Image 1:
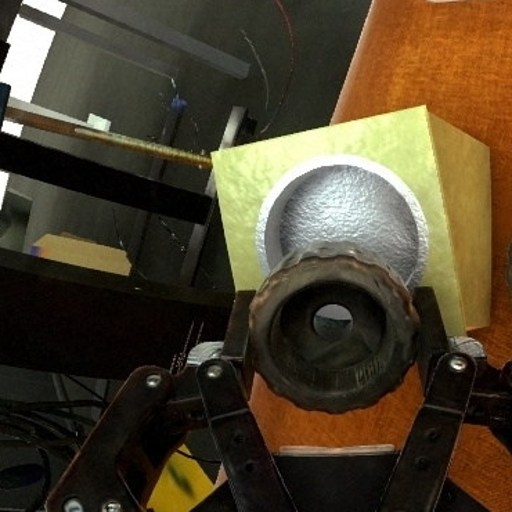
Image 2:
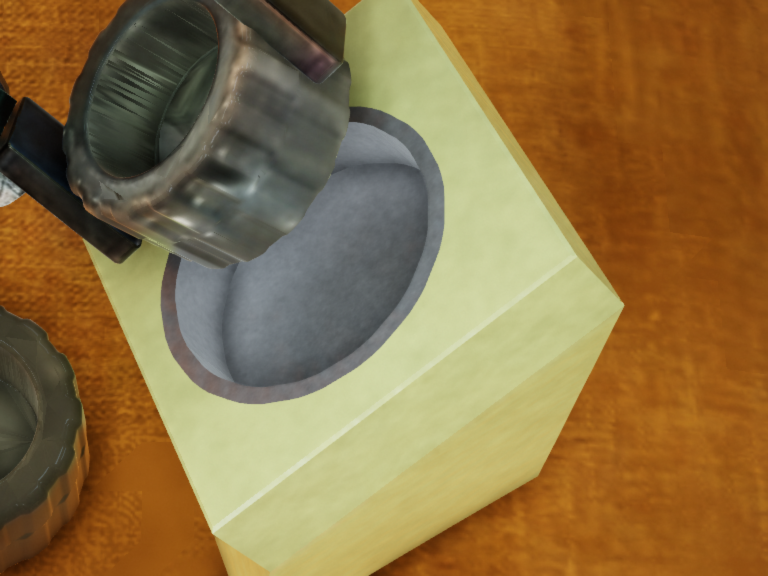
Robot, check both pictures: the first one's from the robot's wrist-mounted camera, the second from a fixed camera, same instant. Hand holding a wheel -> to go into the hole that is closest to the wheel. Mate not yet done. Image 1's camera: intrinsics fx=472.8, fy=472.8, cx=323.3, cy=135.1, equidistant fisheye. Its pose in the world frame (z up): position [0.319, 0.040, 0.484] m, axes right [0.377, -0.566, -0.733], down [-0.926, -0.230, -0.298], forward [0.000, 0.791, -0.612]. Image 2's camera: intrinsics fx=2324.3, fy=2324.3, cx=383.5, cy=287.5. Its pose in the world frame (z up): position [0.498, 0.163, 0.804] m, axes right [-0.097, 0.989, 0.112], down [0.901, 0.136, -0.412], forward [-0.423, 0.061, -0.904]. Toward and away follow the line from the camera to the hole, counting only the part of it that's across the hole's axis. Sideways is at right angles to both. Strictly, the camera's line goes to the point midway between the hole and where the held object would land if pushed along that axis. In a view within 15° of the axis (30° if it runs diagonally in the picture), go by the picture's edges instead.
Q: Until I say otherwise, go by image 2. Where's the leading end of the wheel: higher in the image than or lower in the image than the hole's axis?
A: higher
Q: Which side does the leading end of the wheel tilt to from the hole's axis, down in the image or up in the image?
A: up
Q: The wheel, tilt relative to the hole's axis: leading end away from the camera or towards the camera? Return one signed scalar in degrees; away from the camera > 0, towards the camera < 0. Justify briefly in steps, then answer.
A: If it were straight, the wheel would be seen about 47° from end-on
It's seen about 54° from end-on
Its back end leans 54 - 47 = 7° away from the camera, so its leading end points towards the camera
Final answer: -7
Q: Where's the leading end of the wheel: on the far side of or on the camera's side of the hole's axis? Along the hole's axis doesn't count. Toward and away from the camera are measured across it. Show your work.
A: Image 2: leading end at [253, 141], hole at [298, 251]
Image 1: leading end at [333, 313], hole at [338, 244]
Let g be the gap along the axis, d the offset away from image 2's camera, and s the offset downward in image 2
s ≈ -11.4 mm
In image 2 it looks 23.3 mm out along the axis: 0.7 g + 0.71 d + 0.01 s = 23.3
In image 1 it looks 21.6 mm across the axis (down is positive): 0.98 d + 0.19 s = 21.6
Solving: g = 8.9 mm, d = 24.3 mm
Final answer: far side
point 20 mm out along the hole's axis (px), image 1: [326, 252]
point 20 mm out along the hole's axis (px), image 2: [247, 207]
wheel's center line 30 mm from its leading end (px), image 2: [152, 87]
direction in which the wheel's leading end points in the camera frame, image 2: [0.68, 0.34, 0.65]
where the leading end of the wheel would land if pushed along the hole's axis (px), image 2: [274, 160]
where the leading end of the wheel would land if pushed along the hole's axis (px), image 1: [338, 307]
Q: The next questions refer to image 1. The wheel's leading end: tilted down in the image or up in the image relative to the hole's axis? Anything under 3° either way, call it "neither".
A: neither
